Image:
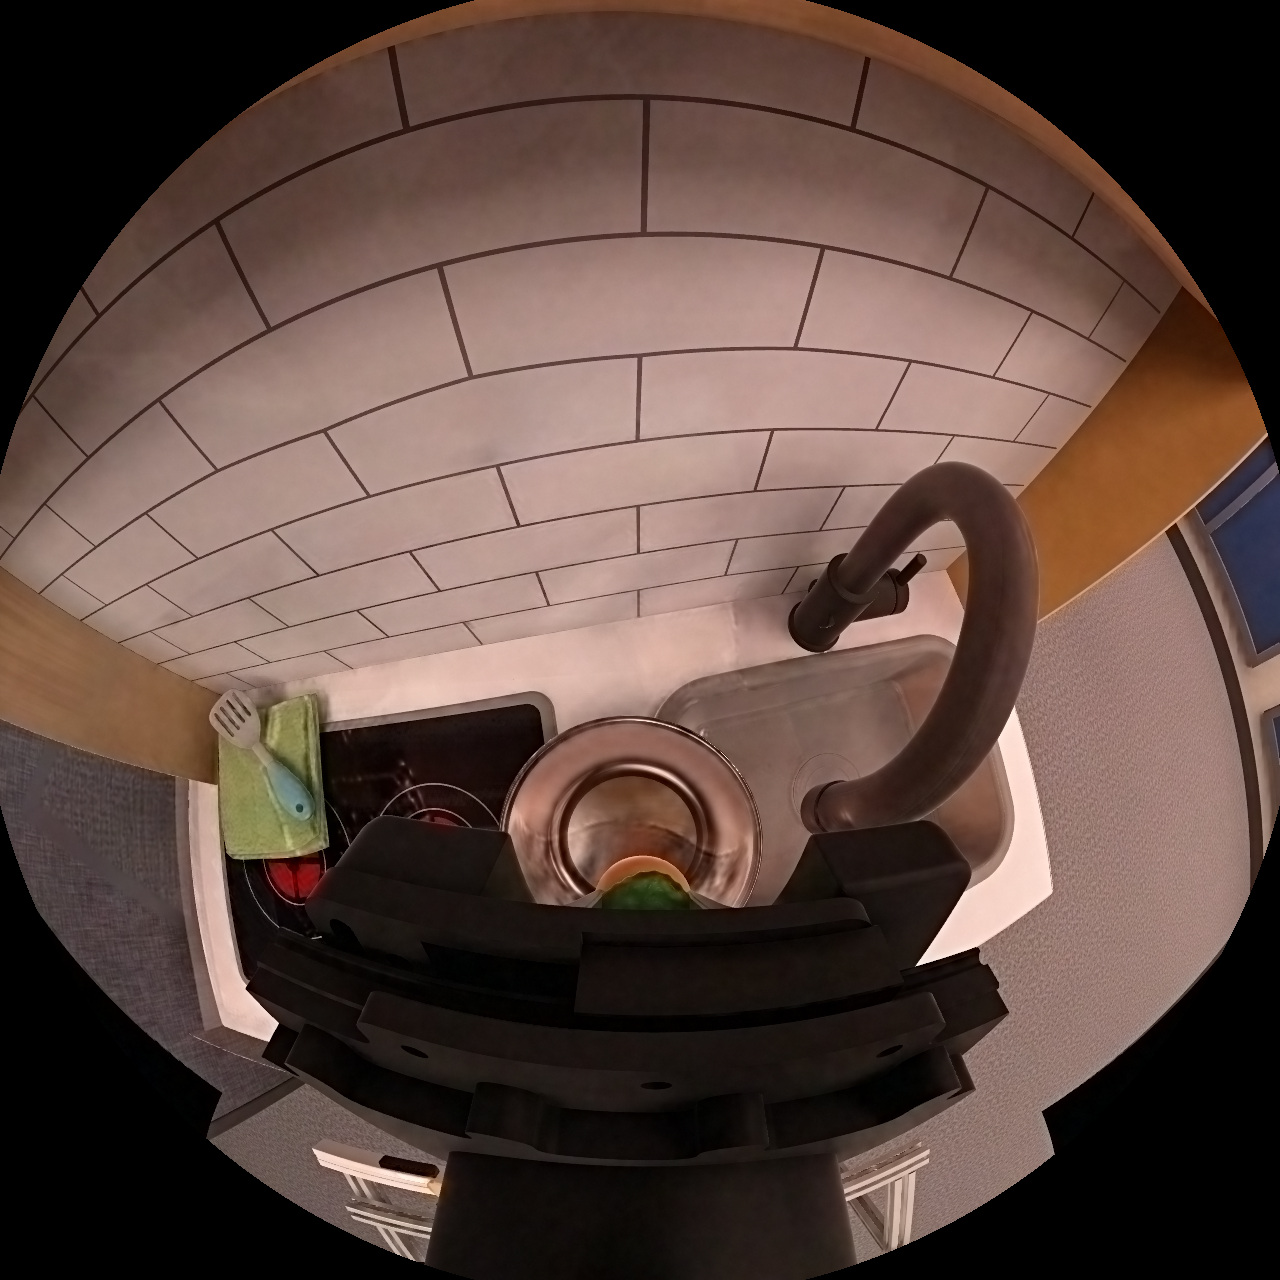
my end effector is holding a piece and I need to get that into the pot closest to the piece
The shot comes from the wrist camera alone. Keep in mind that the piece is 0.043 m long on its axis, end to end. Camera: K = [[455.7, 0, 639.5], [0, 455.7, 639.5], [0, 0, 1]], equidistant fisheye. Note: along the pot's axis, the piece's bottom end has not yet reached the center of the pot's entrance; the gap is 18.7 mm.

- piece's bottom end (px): (642, 898)
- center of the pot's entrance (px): (629, 843)
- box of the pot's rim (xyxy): [503, 721, 755, 961]
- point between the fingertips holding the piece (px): (642, 900)
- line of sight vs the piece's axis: 9 degrees
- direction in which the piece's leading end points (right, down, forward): [0.01, 0.39, 0.92]
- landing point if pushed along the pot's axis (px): (642, 891)
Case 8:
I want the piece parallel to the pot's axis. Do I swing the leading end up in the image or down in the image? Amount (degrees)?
up, 1 degree
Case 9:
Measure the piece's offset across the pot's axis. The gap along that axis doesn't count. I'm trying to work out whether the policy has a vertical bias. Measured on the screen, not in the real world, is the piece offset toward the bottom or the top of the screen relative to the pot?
Bottom
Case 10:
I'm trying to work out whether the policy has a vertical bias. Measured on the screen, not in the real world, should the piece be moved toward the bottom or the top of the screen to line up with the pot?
Top
